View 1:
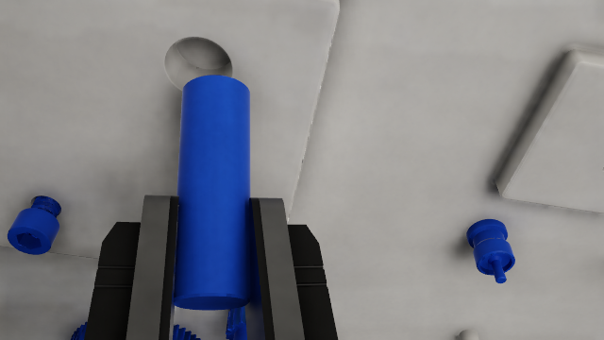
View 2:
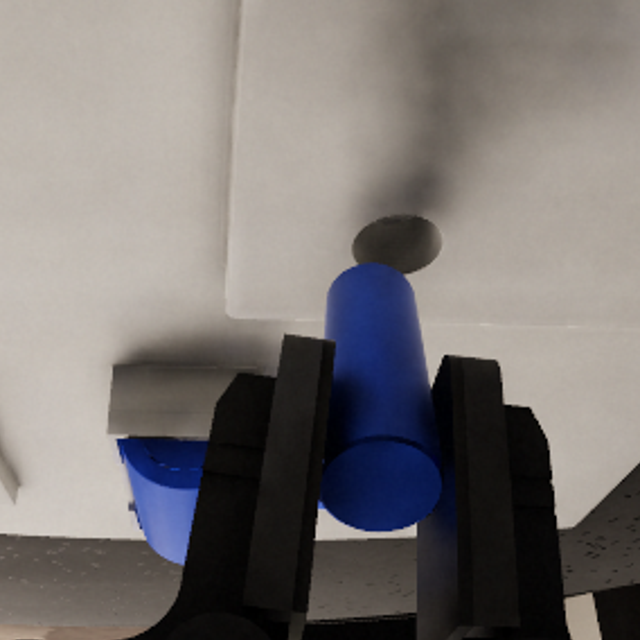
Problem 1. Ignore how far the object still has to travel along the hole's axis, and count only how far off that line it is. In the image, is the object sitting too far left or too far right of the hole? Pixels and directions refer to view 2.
Left

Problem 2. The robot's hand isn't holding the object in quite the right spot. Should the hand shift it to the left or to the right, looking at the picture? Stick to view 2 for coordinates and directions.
It should shift it to the right.

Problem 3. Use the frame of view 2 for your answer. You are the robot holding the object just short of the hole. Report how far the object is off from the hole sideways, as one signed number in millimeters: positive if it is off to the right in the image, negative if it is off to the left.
-6 mm

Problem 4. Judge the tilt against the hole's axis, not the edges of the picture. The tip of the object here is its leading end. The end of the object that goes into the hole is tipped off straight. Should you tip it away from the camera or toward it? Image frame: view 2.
toward

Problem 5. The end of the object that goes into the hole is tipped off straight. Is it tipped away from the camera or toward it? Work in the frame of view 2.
away
